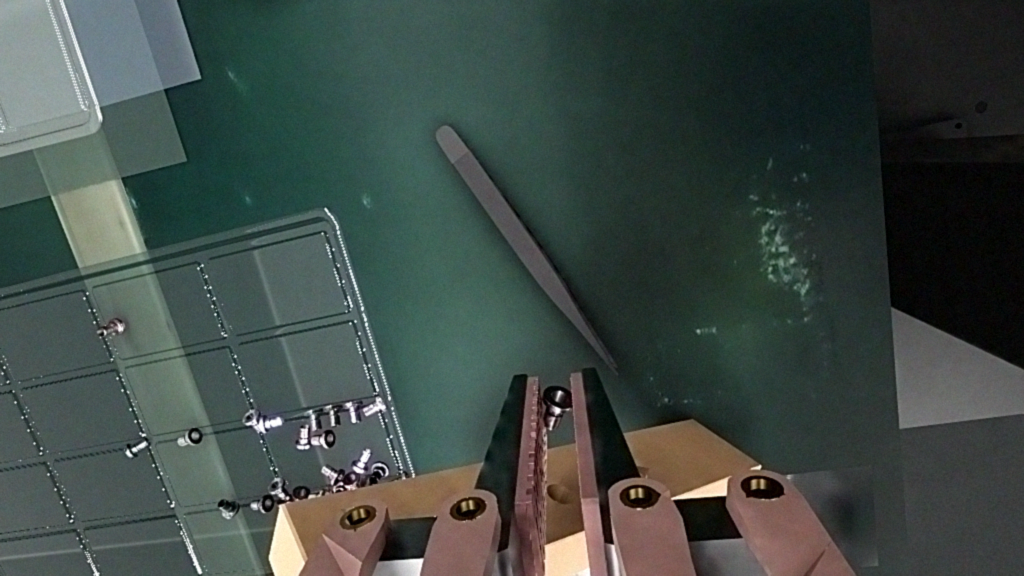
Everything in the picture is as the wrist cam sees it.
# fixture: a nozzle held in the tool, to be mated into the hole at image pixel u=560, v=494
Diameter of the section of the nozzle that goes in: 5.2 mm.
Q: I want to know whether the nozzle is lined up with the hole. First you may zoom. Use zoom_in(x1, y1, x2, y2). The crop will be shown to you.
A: zoom_in(410, 320, 640, 550)
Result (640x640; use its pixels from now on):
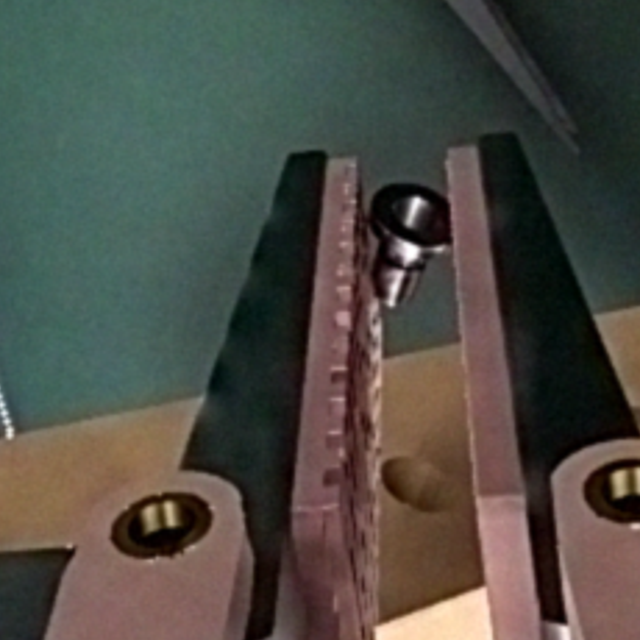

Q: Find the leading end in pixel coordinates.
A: (389, 288)

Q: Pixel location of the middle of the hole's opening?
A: (418, 484)

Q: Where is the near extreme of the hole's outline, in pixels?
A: (410, 507)

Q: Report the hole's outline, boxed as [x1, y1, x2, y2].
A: [379, 457, 456, 513]

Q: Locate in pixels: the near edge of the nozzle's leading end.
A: (382, 304)

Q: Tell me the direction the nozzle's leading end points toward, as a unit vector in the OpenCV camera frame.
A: [-0.22, 0.84, 0.50]

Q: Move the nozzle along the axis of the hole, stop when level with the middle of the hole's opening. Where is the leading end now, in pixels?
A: (306, 518)

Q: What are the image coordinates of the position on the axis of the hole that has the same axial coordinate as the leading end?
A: (500, 268)

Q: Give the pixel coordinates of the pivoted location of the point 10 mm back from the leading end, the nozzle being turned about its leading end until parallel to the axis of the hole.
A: (420, 202)

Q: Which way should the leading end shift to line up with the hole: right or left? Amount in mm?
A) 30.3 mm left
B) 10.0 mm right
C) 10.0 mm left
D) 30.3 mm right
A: B

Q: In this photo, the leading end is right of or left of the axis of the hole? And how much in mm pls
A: Left, 10.0 mm

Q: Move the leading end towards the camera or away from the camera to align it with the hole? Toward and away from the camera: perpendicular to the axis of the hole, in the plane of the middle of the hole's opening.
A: Away

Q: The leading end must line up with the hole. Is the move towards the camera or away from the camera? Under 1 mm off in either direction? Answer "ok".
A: Away

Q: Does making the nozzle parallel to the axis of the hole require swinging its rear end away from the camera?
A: Yes

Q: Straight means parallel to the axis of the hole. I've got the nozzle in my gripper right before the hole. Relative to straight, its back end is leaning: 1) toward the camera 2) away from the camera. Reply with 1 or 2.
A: 1

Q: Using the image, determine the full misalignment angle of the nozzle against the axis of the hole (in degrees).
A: 15 degrees
